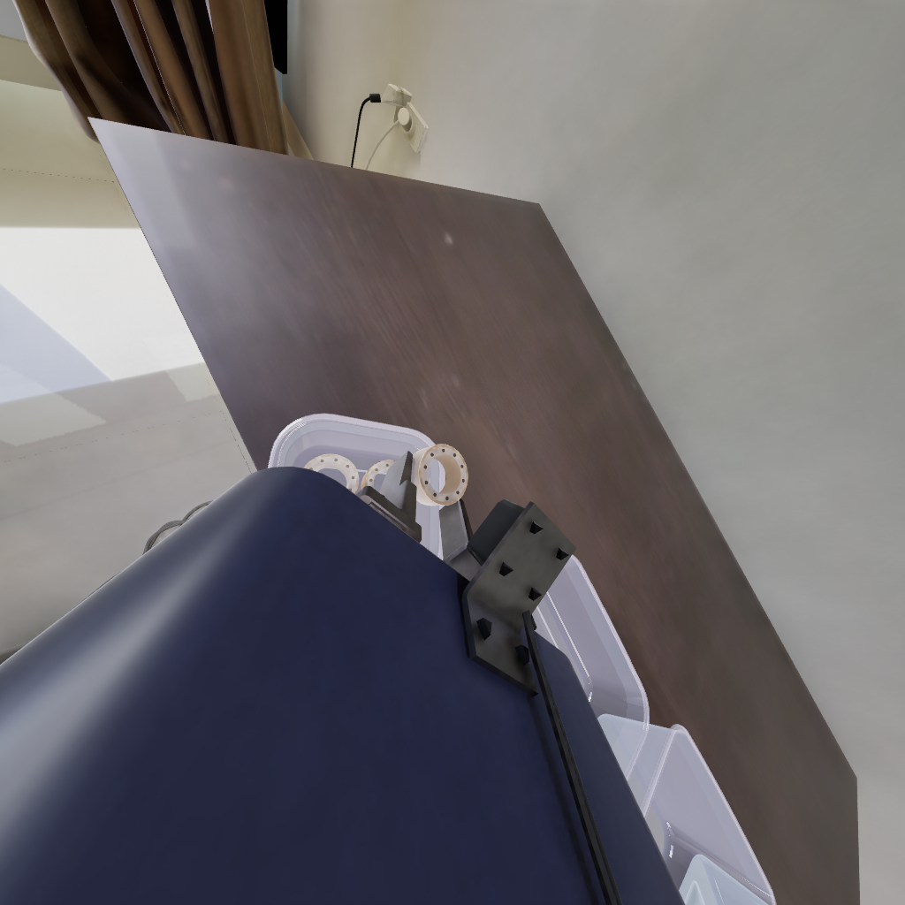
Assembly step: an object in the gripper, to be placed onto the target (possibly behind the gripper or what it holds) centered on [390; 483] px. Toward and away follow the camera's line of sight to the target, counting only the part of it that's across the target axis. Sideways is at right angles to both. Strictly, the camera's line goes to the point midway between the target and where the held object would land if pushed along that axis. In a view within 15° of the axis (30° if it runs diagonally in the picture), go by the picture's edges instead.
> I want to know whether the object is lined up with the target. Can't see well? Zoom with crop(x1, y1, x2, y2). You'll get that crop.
crop(330, 390, 490, 550)
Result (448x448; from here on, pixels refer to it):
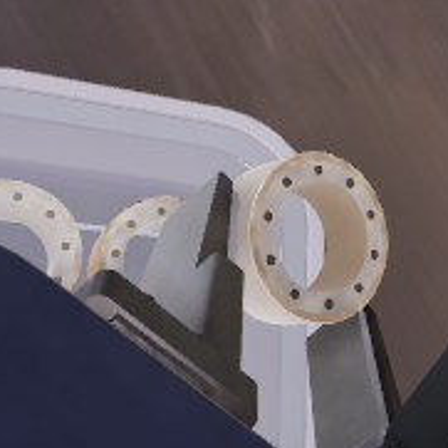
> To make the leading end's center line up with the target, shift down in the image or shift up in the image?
up
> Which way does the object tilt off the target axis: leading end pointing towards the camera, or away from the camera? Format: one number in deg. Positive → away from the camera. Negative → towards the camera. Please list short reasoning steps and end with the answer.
Leading end at [282, 242]
10 mm back along its center line: [304, 239]
If it were straight, that would be at [298, 234]
The difference has a component of 3.4 px away from the camera
At about 3.64 px/mm, that's 3.4 / 3.64 = 0.9 mm
Its rear end leans asin(0.9 / 10) = 5° that way, so its leading end points towards the camera
Answer: -5
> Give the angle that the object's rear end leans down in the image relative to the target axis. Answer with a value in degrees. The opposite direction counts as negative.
10
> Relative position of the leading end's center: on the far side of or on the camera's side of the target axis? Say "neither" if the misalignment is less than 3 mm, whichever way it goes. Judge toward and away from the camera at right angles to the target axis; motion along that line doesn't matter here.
far side
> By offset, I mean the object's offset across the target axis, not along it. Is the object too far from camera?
Yes
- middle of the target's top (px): [169, 263]
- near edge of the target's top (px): [107, 298]
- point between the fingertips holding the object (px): [274, 269]
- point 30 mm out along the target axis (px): [200, 242]
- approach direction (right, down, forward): [-0.46, 0.28, 0.84]
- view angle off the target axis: 18°
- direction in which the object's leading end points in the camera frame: [-0.61, 0.16, 0.78]
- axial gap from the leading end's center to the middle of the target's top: 44.8 mm
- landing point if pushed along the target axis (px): [224, 272]
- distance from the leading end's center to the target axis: 17.0 mm
